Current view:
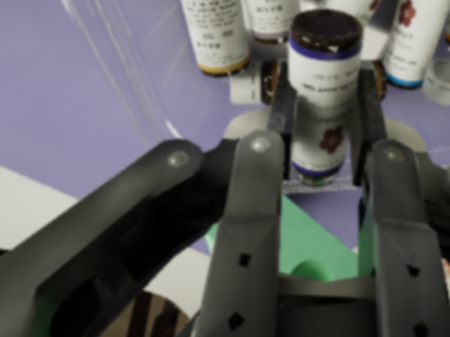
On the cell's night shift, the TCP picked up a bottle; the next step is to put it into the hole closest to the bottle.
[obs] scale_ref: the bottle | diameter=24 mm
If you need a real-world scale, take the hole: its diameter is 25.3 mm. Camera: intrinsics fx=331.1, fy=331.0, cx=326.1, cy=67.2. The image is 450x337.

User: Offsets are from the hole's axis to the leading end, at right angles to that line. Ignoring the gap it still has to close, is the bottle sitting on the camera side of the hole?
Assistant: No
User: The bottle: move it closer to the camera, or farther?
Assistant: Closer
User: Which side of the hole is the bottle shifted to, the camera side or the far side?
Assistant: The far side, 12.5 mm.
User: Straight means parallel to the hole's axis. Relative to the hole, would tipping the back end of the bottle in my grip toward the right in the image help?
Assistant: No
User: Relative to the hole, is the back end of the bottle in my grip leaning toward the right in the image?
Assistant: Yes
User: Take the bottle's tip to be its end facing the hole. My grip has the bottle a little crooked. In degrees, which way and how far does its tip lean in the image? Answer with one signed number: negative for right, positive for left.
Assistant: 4°
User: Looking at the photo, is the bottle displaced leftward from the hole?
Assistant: No
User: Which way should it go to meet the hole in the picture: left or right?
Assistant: Left
